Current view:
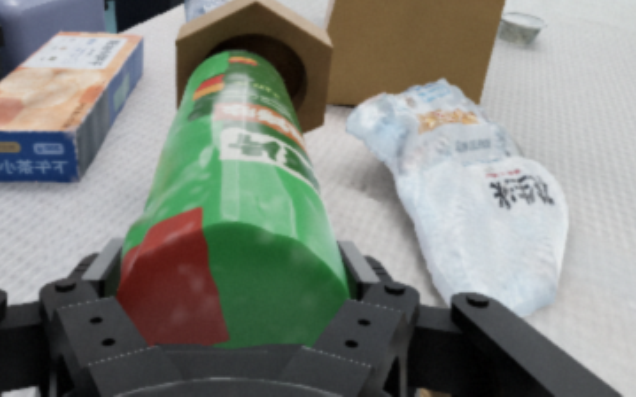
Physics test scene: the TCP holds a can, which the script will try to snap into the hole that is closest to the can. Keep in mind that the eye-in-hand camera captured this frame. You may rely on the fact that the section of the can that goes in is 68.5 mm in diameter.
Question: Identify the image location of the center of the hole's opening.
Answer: [252, 85]

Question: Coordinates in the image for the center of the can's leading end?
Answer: [235, 99]

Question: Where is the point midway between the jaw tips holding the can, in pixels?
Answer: [231, 269]

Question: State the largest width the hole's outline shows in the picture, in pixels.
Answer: 111

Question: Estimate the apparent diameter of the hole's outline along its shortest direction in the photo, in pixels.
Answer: 98

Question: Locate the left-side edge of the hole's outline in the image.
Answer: [196, 84]

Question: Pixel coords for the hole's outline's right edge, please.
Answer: [307, 86]

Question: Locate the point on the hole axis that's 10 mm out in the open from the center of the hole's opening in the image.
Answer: [252, 92]

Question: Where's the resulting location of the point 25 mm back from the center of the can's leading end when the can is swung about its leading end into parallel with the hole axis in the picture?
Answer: [234, 119]

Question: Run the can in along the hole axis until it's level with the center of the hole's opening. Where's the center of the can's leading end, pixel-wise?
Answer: [236, 94]

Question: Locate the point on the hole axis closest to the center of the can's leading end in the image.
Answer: [252, 90]

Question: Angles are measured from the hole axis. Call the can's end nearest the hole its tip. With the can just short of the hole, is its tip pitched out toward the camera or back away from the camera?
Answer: Back away from the camera

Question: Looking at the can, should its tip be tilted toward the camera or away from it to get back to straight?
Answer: toward

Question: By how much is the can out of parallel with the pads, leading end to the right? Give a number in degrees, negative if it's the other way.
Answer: 0

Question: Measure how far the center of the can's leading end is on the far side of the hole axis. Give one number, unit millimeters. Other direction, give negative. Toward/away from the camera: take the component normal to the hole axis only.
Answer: +7.0
